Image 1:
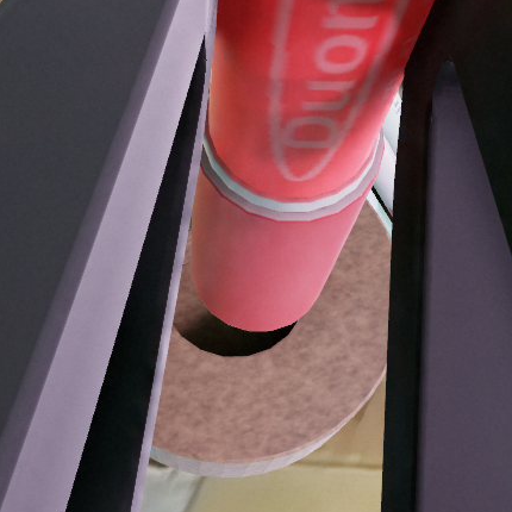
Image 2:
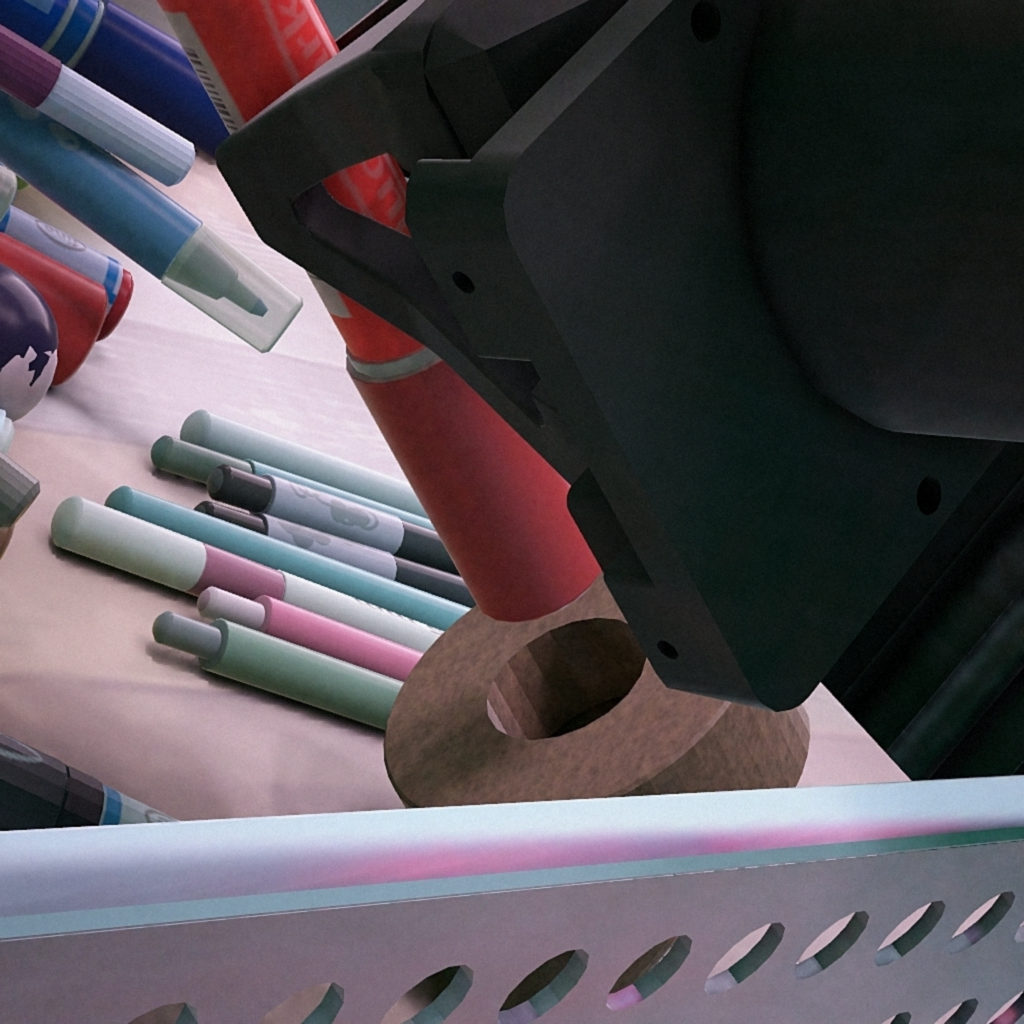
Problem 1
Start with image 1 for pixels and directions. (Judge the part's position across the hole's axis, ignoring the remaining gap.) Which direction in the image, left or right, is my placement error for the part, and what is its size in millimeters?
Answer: Right, 3.2 mm
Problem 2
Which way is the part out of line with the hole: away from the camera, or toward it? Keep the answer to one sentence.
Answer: It is out of line toward the camera.
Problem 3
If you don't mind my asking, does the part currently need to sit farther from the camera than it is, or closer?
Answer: farther
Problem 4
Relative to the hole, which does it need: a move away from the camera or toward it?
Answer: away
